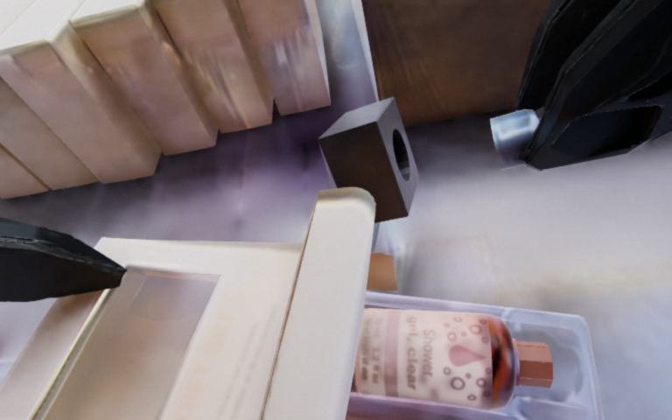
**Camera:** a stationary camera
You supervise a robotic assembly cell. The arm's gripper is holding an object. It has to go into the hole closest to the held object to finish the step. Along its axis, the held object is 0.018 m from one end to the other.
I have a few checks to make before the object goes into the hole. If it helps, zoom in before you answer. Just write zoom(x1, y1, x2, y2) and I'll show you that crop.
zoom(330, 20, 570, 260)
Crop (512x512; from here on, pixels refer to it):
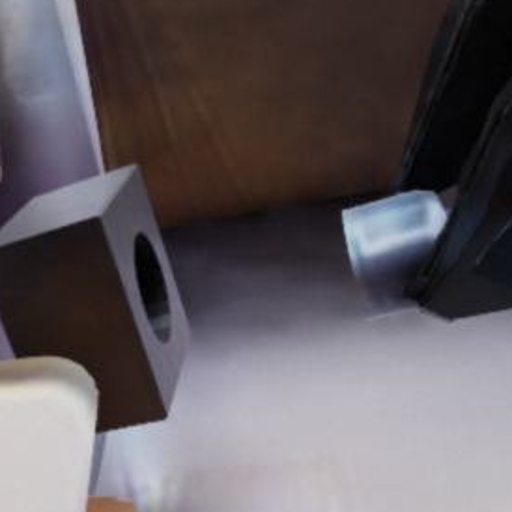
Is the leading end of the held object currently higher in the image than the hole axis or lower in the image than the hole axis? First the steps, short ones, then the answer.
Leading end at (353, 265), hole at (153, 288)
Gap along the axis ≈ 30.5 mm
Pushed straight in, it lands at (161, 314)
Its miss has a component of 27.5 px toward the bottom of the picture
Scale that way ≈ 6.02 px/mm
Offset = 27.5 / 6.02 = 4.6 mm
Answer: Lower
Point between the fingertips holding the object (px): (416, 247)
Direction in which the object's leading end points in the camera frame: [-0.88, 0.20, 0.43]
